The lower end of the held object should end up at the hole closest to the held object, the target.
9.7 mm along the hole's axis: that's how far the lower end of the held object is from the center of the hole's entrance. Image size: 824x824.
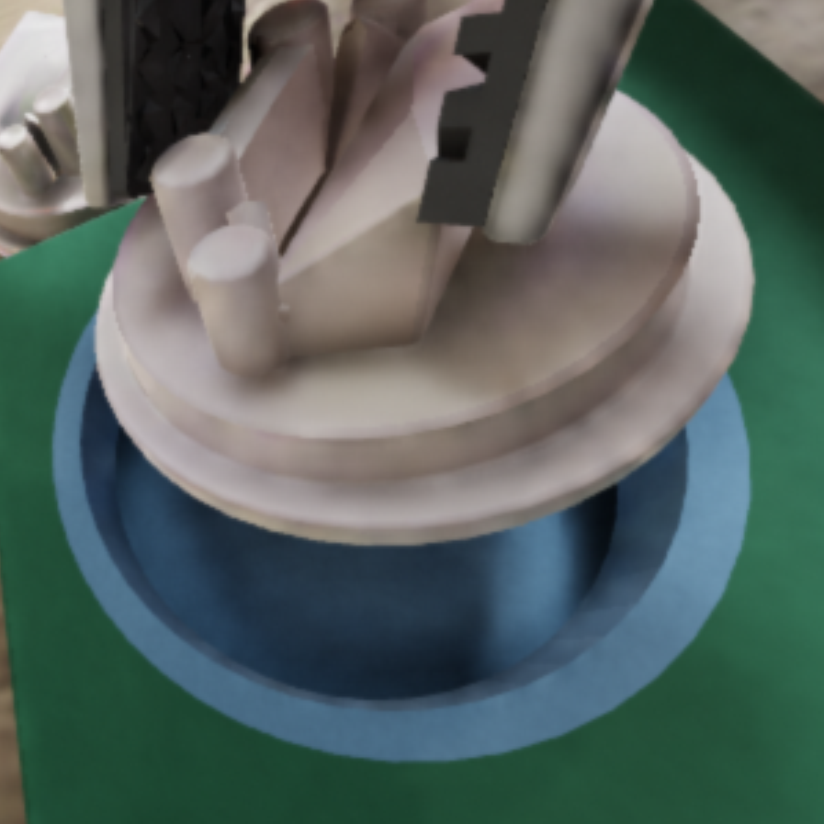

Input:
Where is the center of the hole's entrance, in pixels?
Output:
(327, 409)

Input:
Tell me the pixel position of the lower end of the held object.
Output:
(350, 291)

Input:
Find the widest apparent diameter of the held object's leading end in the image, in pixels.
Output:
629 px

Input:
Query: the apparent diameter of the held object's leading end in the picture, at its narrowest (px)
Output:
426 px

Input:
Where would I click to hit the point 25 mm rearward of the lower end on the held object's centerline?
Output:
(336, 112)

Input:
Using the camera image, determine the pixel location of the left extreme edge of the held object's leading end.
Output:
(112, 313)

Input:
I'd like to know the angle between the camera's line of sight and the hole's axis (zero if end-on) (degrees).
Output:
22°

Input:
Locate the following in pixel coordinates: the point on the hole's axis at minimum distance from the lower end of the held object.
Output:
(327, 379)

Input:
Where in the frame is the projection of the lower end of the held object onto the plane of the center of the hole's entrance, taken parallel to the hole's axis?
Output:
(347, 328)

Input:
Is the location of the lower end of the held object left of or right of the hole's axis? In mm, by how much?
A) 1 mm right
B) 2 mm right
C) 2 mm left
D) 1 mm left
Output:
B

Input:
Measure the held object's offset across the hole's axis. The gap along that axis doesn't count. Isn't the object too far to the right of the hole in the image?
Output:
Yes

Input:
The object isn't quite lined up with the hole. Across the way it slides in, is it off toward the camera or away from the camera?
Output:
away

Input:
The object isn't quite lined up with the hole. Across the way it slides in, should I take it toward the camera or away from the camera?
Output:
toward

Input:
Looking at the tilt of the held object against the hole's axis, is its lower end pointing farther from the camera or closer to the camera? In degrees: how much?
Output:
Closer, 9°

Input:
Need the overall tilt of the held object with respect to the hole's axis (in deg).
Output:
10°
